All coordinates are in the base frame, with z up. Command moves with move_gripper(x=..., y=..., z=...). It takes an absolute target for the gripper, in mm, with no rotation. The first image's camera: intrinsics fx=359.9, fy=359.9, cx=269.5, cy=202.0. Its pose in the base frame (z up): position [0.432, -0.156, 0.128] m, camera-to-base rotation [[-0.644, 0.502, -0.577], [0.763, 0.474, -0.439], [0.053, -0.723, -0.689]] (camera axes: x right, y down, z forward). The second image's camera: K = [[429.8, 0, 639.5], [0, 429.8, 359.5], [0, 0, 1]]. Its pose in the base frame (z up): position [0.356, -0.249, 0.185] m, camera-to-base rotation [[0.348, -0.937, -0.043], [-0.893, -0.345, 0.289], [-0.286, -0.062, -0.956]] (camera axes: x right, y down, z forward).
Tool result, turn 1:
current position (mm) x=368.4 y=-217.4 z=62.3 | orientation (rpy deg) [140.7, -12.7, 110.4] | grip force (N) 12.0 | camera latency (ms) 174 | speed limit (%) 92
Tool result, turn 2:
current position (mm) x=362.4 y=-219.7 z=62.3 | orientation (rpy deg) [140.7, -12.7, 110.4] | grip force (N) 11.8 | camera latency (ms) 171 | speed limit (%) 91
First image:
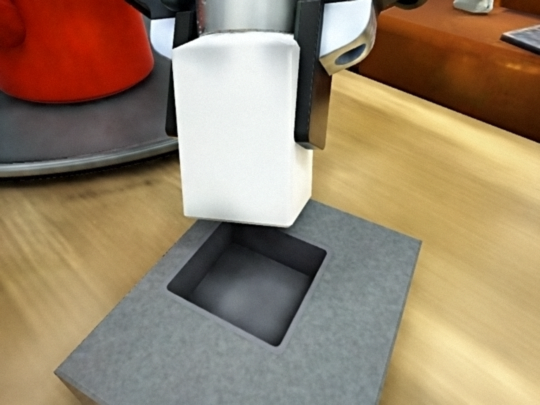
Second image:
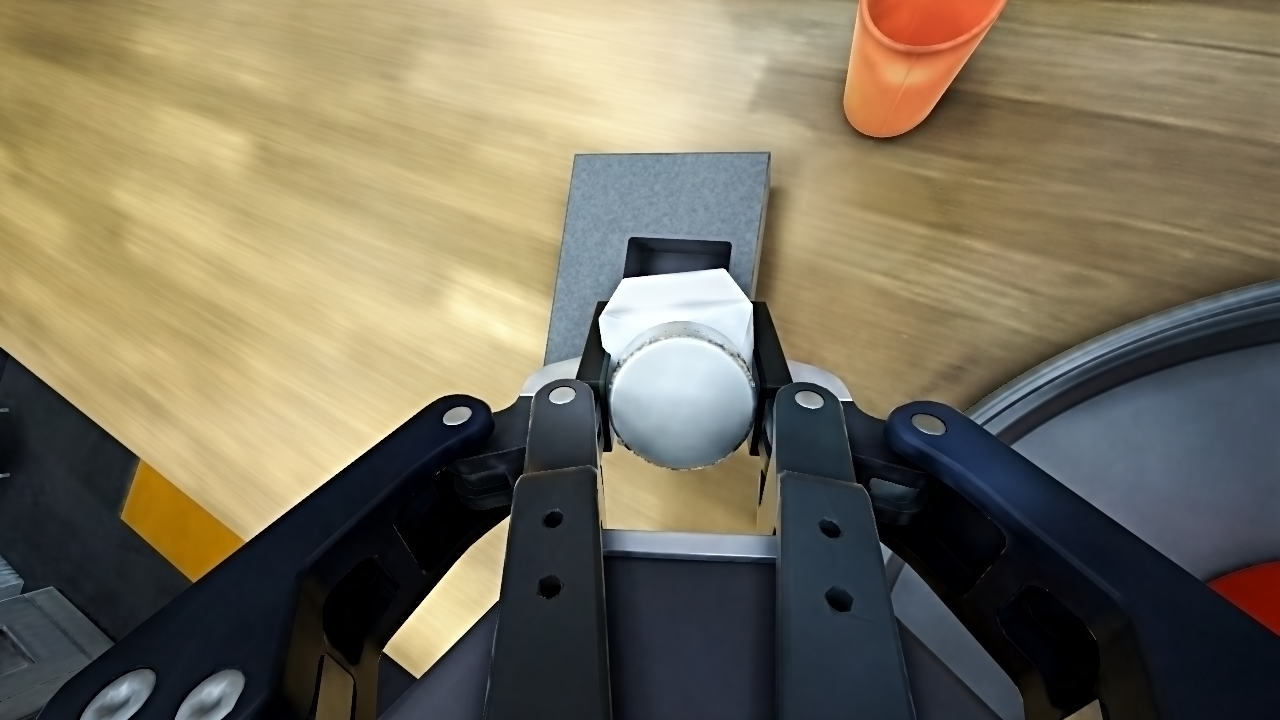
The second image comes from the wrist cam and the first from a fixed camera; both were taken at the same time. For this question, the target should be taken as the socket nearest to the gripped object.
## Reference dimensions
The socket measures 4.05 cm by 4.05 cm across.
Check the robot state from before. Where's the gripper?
x=362.4 y=-219.7 z=62.3
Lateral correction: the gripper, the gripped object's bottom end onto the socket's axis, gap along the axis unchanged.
move_gripper(x=374.1, y=-209.7, z=62.3)
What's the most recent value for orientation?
[140.7, -12.7, 110.4]
